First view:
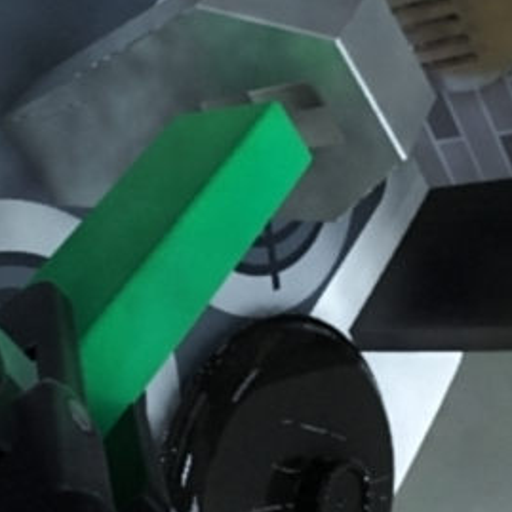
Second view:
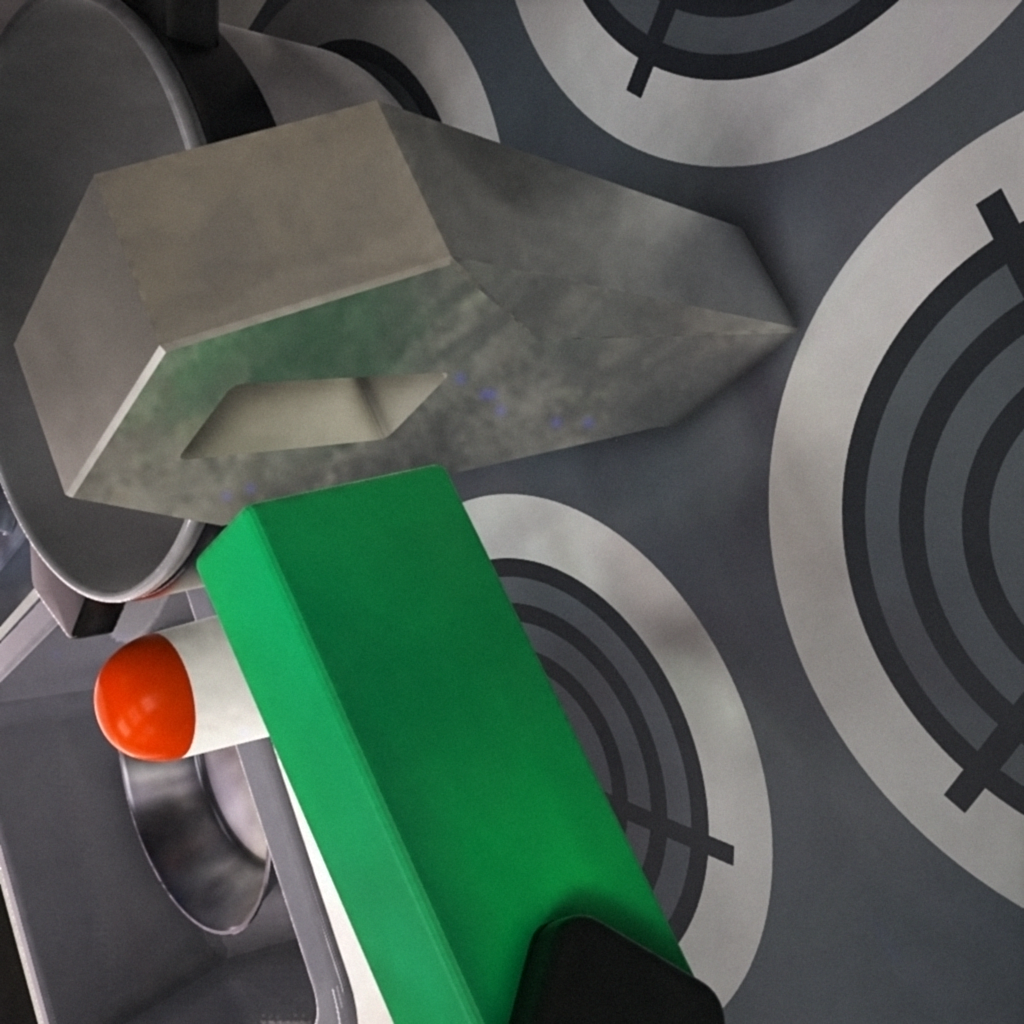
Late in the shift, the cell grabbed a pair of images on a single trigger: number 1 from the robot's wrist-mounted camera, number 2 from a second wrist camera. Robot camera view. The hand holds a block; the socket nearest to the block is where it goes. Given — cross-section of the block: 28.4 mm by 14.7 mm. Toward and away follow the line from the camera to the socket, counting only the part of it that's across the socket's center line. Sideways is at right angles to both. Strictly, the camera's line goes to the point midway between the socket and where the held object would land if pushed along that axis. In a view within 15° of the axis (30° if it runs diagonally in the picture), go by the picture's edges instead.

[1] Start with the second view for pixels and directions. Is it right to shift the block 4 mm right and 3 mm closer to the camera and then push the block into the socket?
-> No. Swing the block's back end 2° left and 3° closer to the camera, pivoting on its leading end. Then make that move, and push it straight in.
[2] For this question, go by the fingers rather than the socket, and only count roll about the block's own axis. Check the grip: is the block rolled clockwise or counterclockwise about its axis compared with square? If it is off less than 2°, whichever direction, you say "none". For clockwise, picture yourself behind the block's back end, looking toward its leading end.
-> clockwise
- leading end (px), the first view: (242, 135)
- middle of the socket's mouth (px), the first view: (269, 121)
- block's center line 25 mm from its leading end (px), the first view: (172, 222)
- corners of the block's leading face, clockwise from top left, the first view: (174, 113), (279, 96), (316, 158), (211, 168)
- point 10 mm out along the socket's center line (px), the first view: (248, 154)
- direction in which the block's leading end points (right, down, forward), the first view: [0.53, -0.60, 0.60]
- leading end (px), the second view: (322, 507)
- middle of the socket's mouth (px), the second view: (319, 414)
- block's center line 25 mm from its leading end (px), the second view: (413, 704)
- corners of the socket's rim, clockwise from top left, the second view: (233, 384), (451, 372), (386, 438), (176, 460)
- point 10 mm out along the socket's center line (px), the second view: (350, 490)
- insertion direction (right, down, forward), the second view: [-0.40, -0.88, 0.26]
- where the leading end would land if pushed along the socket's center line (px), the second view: (292, 435)
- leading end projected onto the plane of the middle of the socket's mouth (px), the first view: (264, 103)
